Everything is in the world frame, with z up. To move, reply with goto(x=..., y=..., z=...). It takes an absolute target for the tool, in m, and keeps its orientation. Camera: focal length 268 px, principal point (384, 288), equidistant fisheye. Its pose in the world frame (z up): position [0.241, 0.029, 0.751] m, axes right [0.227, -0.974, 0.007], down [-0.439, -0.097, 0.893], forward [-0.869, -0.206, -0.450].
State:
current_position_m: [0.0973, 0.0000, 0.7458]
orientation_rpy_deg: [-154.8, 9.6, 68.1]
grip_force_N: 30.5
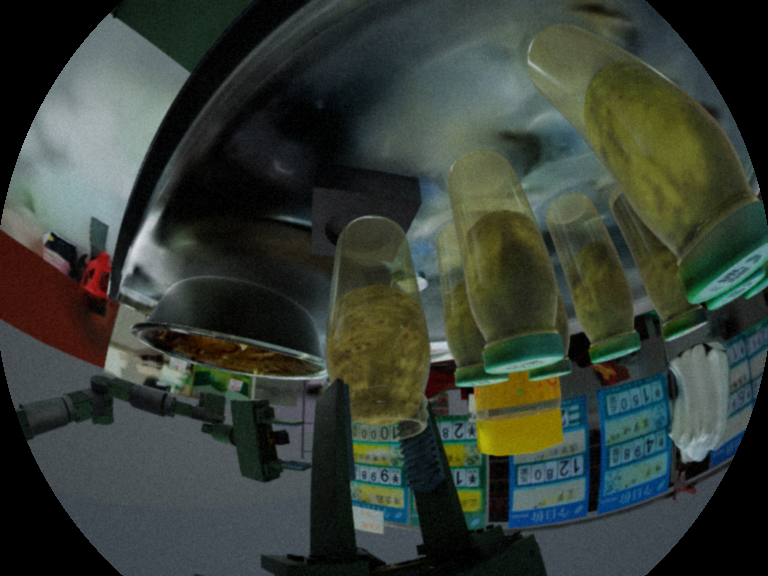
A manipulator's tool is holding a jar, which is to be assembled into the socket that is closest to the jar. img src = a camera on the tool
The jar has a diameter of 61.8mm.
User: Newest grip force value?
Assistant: 30.5 N
